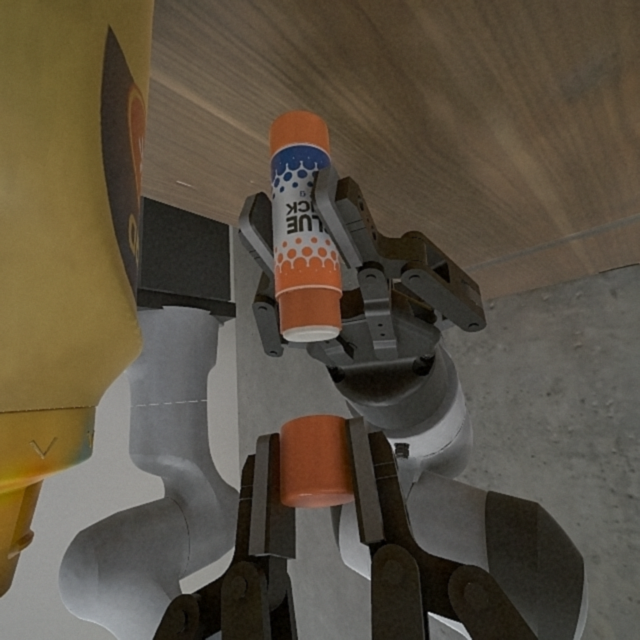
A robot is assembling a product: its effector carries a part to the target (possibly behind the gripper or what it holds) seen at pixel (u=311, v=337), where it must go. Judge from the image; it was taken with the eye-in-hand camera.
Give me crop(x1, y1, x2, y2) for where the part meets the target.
crop(150, 310, 430, 590)
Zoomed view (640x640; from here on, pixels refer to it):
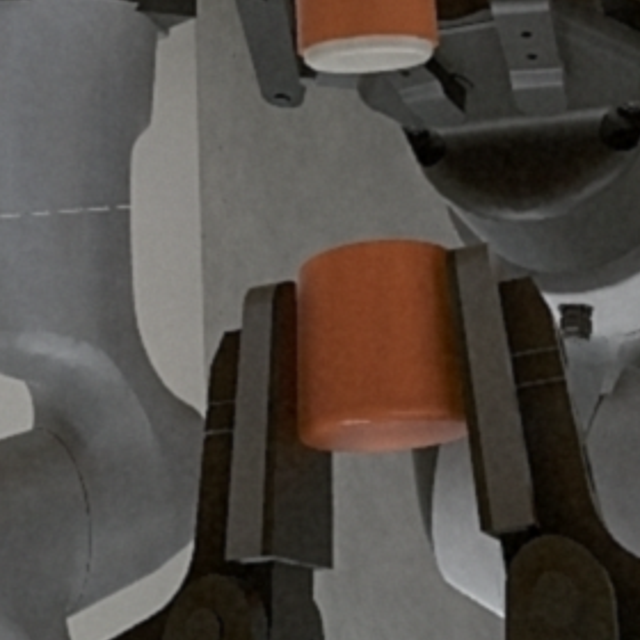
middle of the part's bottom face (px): [379, 271]
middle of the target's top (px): [370, 63]
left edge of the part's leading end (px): [297, 277]
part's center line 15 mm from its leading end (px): [386, 367]
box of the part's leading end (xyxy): [296, 239, 461, 298]
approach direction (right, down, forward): [-0.08, -0.97, 0.21]
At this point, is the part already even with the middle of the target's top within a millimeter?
no
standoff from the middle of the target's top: 35.0 mm
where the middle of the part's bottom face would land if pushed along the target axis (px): [364, 63]
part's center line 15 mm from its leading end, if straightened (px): [386, 367]
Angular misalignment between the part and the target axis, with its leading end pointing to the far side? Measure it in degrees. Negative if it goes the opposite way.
25.0
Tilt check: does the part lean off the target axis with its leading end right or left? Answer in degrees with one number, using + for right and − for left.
0.0
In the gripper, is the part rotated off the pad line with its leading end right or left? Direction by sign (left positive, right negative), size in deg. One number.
-0.4
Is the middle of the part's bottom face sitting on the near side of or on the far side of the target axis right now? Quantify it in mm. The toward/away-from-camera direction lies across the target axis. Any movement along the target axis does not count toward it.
Unclear from this view: somewhere between 5.0 mm to the near side and 6.0 mm to the far side. A closer look or another angle would help.
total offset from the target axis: 1.1 mm
